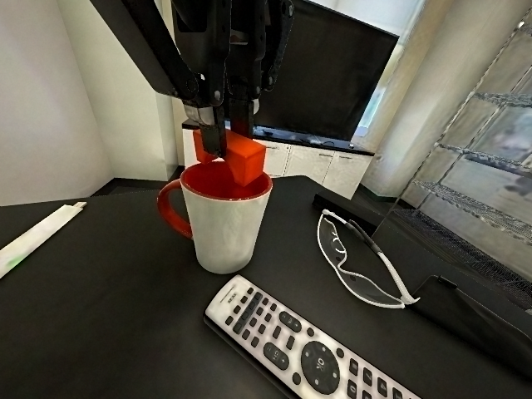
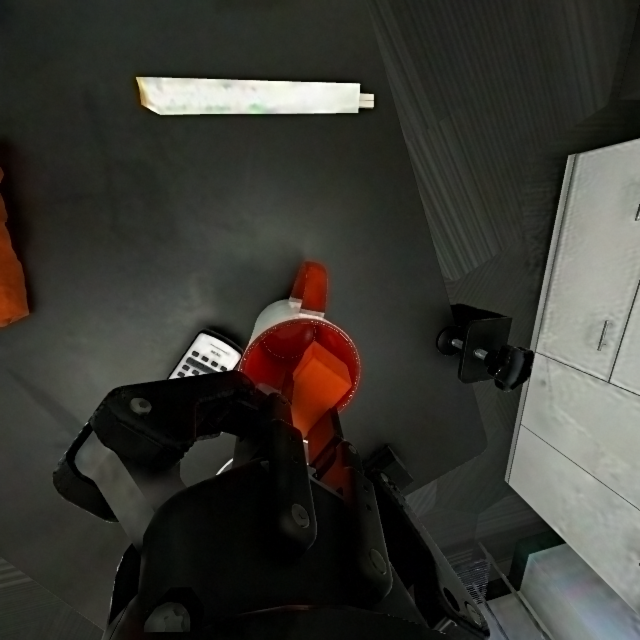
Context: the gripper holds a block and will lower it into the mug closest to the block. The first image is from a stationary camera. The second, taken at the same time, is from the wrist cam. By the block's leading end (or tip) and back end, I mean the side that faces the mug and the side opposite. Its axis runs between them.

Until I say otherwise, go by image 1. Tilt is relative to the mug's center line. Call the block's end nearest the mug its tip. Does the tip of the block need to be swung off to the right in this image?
No.

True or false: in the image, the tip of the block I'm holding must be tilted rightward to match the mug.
False

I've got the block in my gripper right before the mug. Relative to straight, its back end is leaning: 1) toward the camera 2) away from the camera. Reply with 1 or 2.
1

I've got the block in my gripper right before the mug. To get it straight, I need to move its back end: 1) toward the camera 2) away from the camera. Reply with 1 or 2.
2

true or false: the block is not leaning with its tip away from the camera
false
